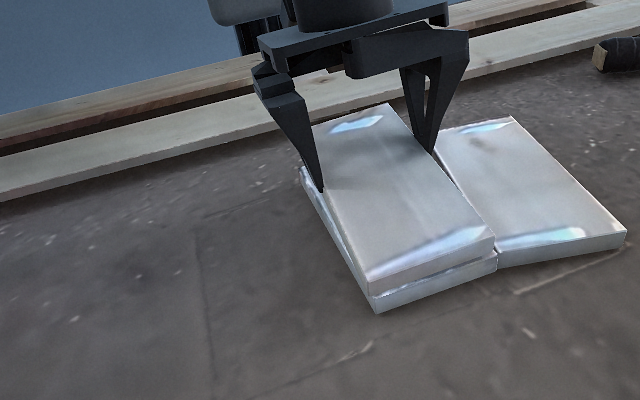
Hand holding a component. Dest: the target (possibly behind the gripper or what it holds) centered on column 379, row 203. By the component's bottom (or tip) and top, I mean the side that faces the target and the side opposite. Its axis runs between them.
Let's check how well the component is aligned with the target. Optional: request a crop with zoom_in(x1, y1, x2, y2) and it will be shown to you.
zoom_in(200, 60, 540, 400)
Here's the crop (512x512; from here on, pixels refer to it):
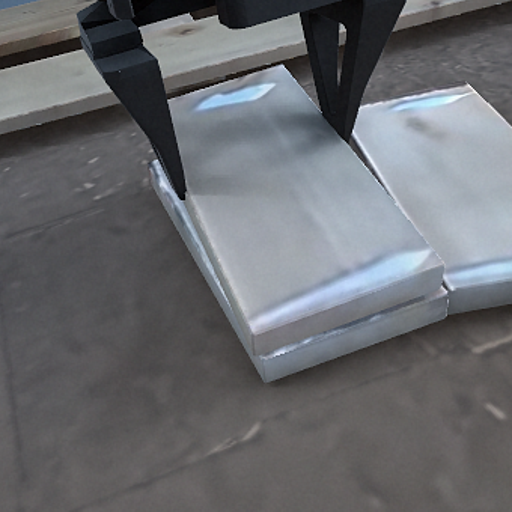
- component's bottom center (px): [271, 196]

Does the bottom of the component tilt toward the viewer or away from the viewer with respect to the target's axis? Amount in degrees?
away, 7°

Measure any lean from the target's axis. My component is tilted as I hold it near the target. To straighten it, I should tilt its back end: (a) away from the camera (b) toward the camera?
a
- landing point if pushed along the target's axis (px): [273, 217]
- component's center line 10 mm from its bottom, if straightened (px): [269, 178]
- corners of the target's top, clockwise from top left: [142, 162], [275, 119], [450, 291], [264, 364]
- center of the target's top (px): [270, 216]

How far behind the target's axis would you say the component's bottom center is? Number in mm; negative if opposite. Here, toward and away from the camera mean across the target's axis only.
-1

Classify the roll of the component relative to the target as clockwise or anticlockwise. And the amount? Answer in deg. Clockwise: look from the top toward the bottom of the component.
clockwise, 3°

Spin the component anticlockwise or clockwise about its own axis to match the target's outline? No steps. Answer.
anticlockwise
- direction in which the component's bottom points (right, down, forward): [0.13, 0.71, 0.69]

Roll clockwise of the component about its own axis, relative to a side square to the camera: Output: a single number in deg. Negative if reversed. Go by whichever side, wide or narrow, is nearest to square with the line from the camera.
-20

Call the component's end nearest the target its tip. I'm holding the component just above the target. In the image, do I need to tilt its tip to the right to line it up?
Yes
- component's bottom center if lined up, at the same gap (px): [268, 195]
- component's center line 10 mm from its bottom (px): [270, 180]
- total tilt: 7°
